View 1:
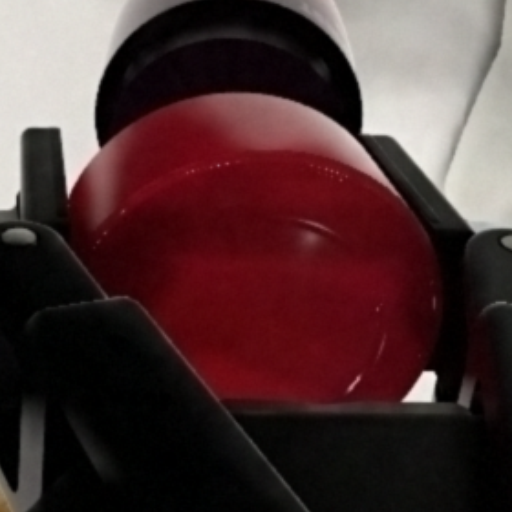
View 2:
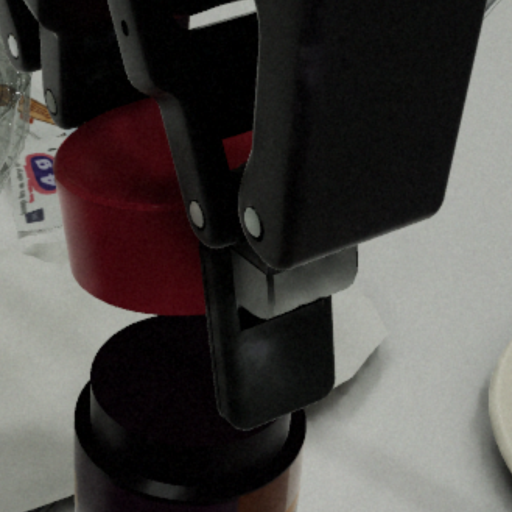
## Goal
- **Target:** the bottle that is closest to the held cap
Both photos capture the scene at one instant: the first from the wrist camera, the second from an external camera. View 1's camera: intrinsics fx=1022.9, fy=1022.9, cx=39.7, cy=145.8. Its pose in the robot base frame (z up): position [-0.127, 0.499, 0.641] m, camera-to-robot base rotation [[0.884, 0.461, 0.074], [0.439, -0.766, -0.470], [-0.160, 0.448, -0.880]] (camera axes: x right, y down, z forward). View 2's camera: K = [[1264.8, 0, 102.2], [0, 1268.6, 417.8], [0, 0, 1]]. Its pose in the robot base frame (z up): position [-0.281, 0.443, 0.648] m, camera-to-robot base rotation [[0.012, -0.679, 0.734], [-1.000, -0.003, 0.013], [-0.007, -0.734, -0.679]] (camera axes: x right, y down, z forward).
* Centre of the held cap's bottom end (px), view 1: (223, 247)
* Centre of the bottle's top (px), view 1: (225, 149)
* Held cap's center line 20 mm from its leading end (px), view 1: (250, 322)
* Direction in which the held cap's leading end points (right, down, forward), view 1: [-0.01, -0.40, 0.92]
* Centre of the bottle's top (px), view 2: (191, 375)
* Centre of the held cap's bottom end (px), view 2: (200, 247)
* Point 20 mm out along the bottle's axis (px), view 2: (196, 298)
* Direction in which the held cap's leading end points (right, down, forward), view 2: [0.14, 0.81, 0.58]
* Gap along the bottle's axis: 32 mm
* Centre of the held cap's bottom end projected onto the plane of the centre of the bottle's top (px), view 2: (193, 376)
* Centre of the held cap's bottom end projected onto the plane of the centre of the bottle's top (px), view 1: (223, 150)
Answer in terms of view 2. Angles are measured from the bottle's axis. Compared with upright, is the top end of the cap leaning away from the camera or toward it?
away
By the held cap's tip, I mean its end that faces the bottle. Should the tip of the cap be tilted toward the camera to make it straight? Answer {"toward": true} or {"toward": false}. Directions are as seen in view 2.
{"toward": false}
